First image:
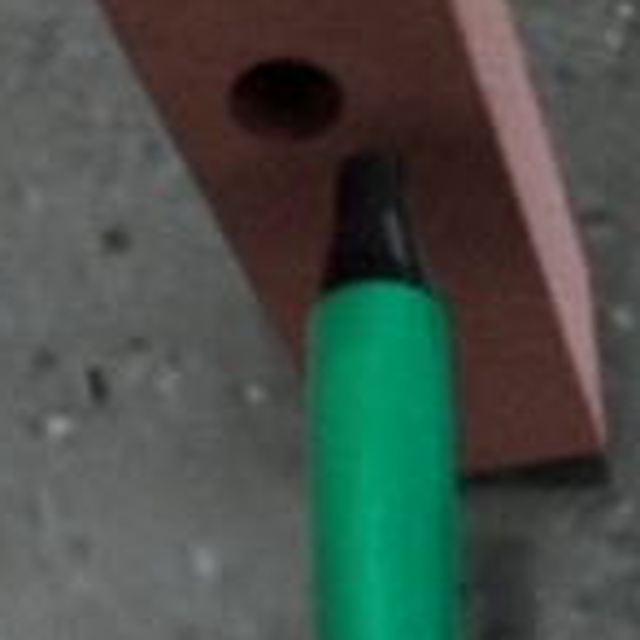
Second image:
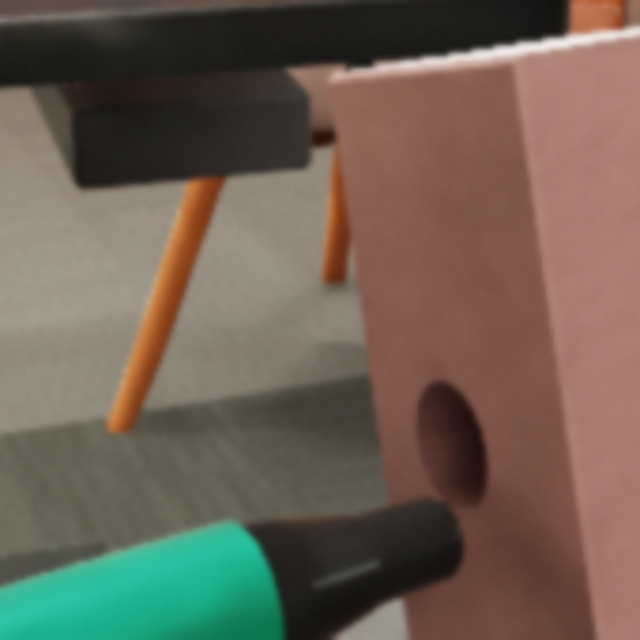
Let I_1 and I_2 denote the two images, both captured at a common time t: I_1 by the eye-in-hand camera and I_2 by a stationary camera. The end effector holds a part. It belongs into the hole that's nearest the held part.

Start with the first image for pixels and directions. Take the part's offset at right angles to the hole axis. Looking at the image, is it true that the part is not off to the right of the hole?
No

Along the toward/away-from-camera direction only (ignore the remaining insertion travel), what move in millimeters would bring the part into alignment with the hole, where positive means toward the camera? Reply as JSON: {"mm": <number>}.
{"mm": 3}

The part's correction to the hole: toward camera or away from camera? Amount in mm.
Toward camera, 3 mm.
